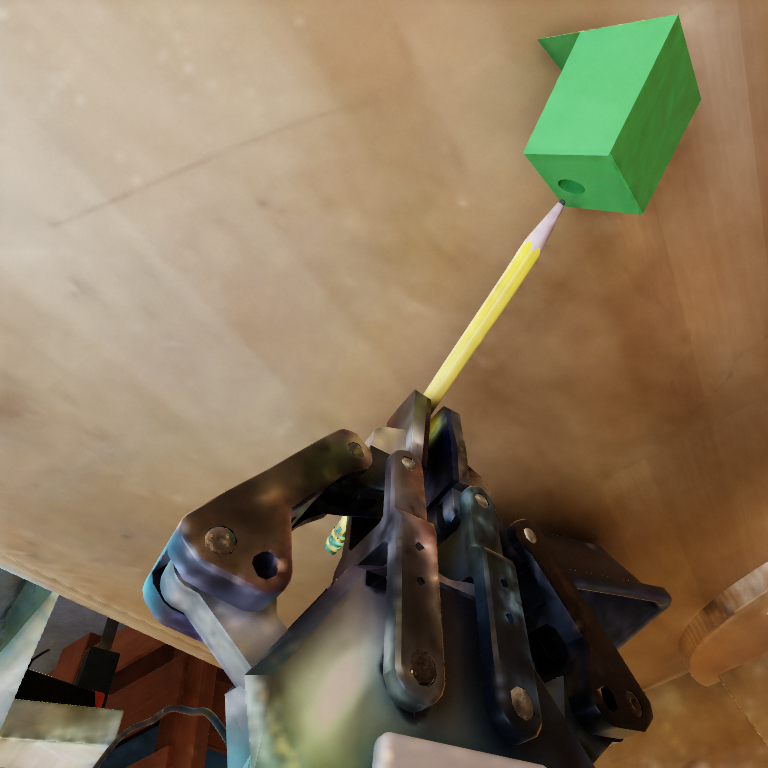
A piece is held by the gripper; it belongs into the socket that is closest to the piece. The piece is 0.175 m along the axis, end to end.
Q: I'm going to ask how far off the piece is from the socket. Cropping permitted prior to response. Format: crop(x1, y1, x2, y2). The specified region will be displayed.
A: crop(500, 150, 640, 290)
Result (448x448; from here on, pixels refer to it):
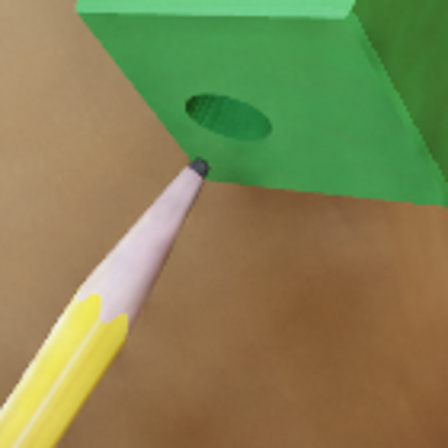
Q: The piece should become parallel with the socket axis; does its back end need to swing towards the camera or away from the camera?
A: Towards
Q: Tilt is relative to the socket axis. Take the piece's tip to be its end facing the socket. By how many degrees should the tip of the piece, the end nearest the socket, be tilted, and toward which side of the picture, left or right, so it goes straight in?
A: 9° to the left
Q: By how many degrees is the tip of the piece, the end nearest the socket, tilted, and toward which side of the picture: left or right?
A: 9° to the right
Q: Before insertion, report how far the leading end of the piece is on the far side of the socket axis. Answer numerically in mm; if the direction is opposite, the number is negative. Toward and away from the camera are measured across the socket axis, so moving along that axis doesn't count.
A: 5
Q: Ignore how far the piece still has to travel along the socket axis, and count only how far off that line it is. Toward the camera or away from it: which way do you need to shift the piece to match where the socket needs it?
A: Toward
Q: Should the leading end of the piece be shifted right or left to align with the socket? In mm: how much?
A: 0 mm
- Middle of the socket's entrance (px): (228, 117)
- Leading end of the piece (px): (205, 159)
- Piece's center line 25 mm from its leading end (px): (54, 380)
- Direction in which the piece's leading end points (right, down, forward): [0.48, -0.78, -0.41]
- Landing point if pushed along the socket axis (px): (215, 137)
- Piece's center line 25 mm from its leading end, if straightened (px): (91, 392)
